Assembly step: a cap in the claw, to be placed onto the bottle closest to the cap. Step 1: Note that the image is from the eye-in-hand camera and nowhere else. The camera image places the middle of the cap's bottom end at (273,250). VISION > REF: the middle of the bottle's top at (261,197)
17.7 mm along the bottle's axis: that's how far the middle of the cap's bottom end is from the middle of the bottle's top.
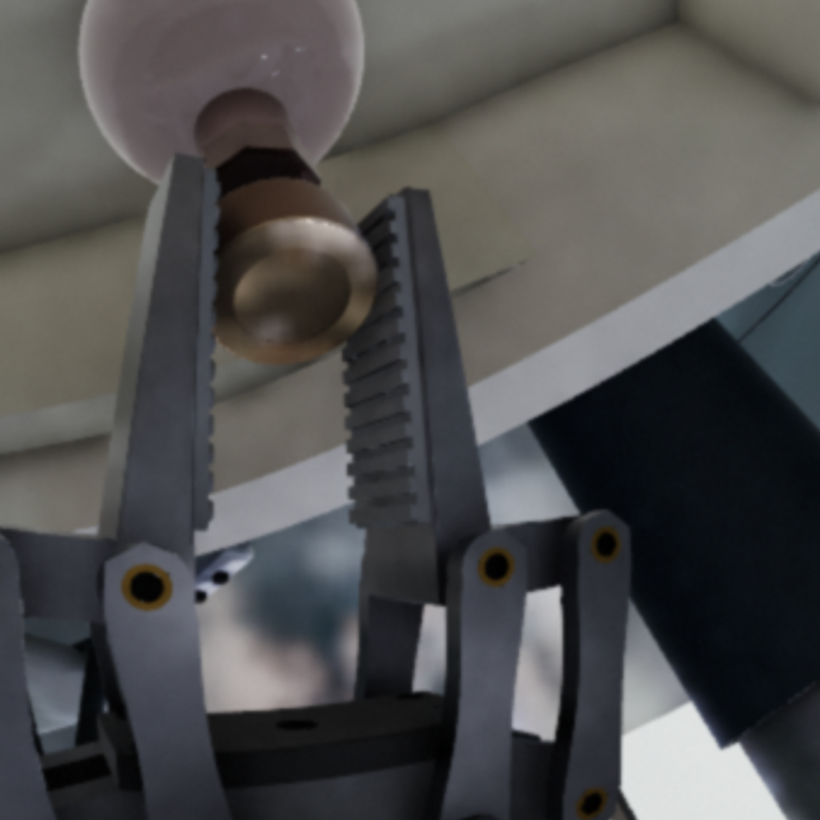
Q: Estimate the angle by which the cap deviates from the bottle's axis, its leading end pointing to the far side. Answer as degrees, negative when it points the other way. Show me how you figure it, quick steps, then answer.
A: If it were straight, the cap would be seen about 39° from end-on
It's seen about 34° from end-on
Its tail end leans 39 - 34 = 5° to the near side, so its leading end points to the far side
Answer: 5

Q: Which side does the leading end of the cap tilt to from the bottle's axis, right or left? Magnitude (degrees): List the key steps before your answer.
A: Leading end at (273,250)
10 mm back along its center line: (286,282)
If it were straight, that would be at (284,287)
The difference has a component of 2.8 px right
At about 6.16 px/mm, that's 2.8 / 6.16 = 0.5 mm
Its tail end leans asin(0.5 / 10) = 3° that way, so its leading end points left
Answer: left, 3°

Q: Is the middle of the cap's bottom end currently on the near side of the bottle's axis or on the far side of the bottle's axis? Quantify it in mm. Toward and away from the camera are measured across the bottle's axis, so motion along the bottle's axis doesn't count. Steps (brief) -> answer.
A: Leading end at (273,250), bottle at (261,197)
Gap along the axis ≈ 17.7 mm
Pushed straight on, it lands at (258,195)
Its miss has a component of 2.3 px to the near side
Scale that way ≈ 4.23 px/mm
Offset = 2.3 / 4.23 = 0.5 mm
Answer: near side, 0.5 mm
